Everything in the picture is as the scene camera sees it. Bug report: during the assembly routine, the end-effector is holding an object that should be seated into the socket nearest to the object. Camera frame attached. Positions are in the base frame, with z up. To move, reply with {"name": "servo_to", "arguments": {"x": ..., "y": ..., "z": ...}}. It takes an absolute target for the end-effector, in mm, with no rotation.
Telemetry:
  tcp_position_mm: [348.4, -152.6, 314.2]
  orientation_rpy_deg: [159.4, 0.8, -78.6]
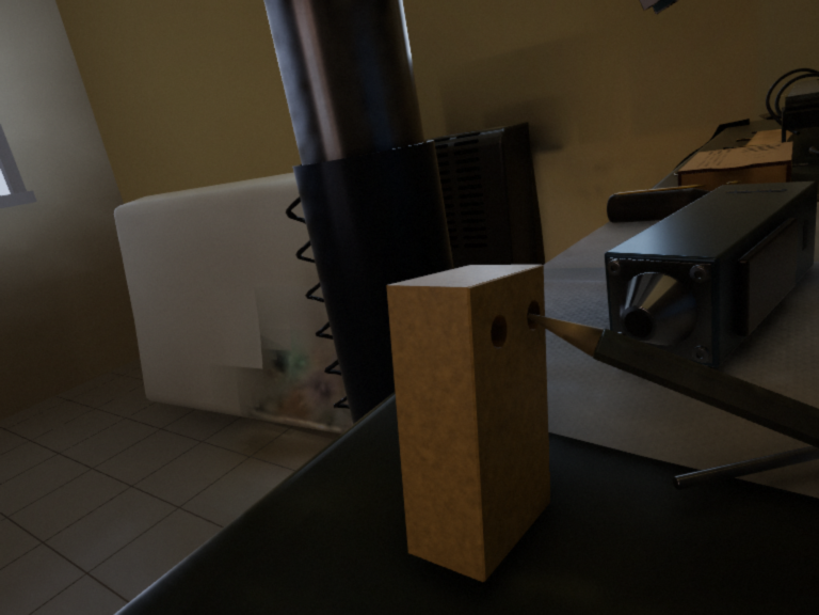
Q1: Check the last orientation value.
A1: [159.4, 0.8, -78.6]
